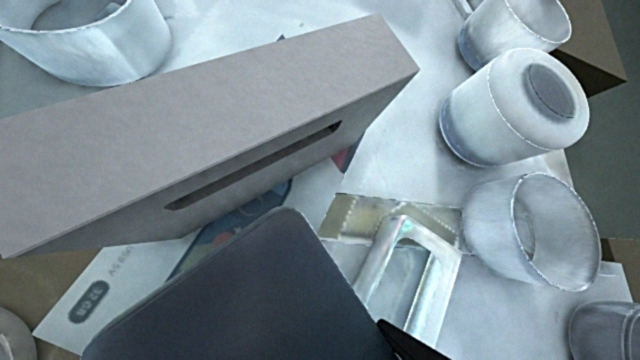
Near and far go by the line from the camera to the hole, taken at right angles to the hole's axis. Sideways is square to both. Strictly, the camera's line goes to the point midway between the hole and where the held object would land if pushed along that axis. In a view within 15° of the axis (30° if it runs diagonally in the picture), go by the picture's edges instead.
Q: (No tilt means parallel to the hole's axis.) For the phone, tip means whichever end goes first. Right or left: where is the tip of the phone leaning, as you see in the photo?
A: left

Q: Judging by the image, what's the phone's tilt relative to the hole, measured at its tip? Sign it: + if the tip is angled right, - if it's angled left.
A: -6°

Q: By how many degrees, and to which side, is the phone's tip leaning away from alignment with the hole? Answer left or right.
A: 6 degrees, left

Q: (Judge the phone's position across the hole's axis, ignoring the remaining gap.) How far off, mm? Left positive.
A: 35.2 mm

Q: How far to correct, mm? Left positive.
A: -35.2 mm

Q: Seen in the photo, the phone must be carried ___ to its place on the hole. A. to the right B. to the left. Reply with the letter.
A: A

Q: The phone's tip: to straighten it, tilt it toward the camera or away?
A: Away, by 12°.

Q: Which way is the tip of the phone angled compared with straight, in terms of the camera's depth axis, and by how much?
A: Toward the camera, 12°
